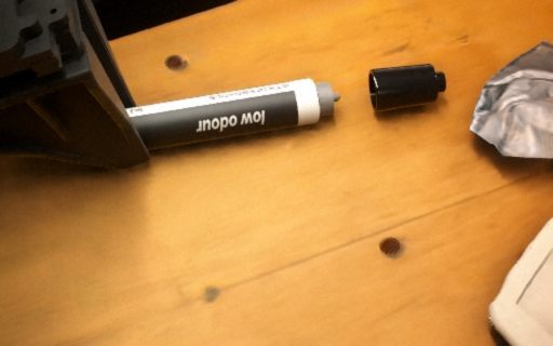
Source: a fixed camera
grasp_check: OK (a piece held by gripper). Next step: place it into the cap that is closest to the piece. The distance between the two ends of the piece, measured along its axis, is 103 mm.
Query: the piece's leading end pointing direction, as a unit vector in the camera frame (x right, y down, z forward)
[0.97, -0.17, 0.16]
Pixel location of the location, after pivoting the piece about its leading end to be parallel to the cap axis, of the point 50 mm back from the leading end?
[217, 111]
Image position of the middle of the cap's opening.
[372, 90]
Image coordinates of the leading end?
[340, 96]
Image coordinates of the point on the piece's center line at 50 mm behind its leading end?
[219, 115]
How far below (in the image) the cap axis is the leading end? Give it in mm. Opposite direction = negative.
0.6
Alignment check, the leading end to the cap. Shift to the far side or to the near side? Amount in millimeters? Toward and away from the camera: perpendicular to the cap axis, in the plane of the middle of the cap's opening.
Unclear from this view: somewhere between 4.0 mm to the near side and 8.0 mm to the far side. A closer look or another angle would help.
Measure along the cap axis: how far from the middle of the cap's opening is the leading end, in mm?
13.3 mm
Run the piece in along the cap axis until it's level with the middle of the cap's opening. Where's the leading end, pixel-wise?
[372, 92]
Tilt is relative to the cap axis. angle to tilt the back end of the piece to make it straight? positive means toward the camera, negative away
-5.0°
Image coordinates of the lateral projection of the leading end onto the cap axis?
[340, 94]
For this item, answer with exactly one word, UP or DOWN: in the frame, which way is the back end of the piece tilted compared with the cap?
DOWN
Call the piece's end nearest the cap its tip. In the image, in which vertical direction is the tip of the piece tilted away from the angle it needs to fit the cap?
Up
